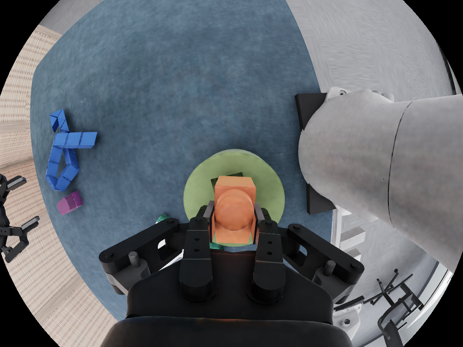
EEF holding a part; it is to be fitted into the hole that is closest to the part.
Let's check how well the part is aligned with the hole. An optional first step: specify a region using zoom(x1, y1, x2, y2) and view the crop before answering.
zoom(150, 140, 290, 280)
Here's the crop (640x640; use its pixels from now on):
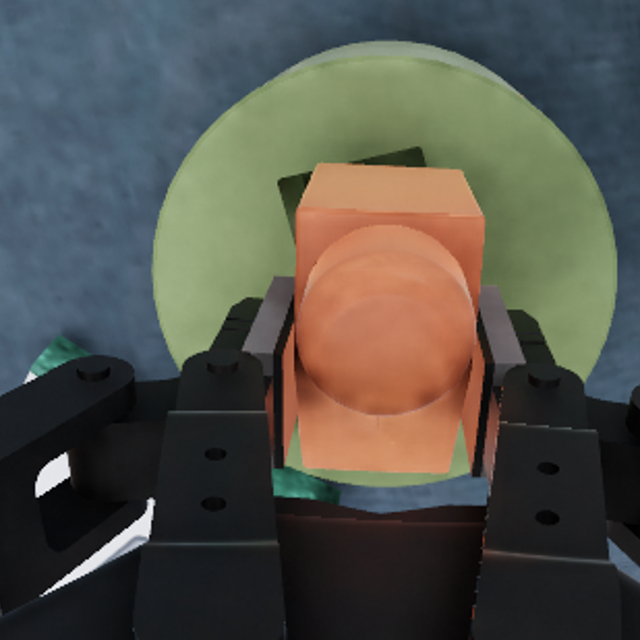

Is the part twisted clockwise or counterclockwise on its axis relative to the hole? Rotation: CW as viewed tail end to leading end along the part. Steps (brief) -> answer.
Across its leading end, its midline runs from (313, 302) to (454, 309)
Matched to the hole, that would run from (316, 321) to (453, 290)
So it's rolled about 16° clockwise
Answer: clockwise

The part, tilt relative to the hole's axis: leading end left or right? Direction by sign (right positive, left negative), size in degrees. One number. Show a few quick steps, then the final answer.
Leading end at (384, 306)
50 mm back along its center line: (378, 422)
If it were straight, that would be at (376, 426)
The difference has a component of 1.6 px right
At about 6.25 px/mm, that's 1.6 / 6.25 = 0.3 mm
Its tail end leans asin(0.3 / 50) = 0° that way
Answer: 0

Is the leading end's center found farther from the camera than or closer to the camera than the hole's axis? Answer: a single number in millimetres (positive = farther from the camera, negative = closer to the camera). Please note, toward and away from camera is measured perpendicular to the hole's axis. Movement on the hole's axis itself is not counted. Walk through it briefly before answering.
Leading end at (384, 306), hole at (383, 295)
Gap along the axis ≈ 11.0 mm
Pushed straight in, it lands at (385, 288)
Its miss has a component of 7.8 px closer to the camera
Scale that way ≈ 3.93 px/mm
Offset = 7.8 / 3.93 = 2.0 mm
Answer: -2.0

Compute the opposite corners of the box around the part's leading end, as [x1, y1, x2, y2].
[312, 161, 464, 431]

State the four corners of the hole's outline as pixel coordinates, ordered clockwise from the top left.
(275, 179), (421, 145), (480, 398), (349, 425)

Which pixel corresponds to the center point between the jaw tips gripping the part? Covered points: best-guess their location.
(383, 338)

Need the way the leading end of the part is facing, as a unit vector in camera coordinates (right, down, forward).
[0.03, -0.19, 0.98]

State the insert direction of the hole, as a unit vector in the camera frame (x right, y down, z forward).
[0.04, -0.20, 0.98]

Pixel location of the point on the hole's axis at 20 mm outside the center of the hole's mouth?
(380, 331)
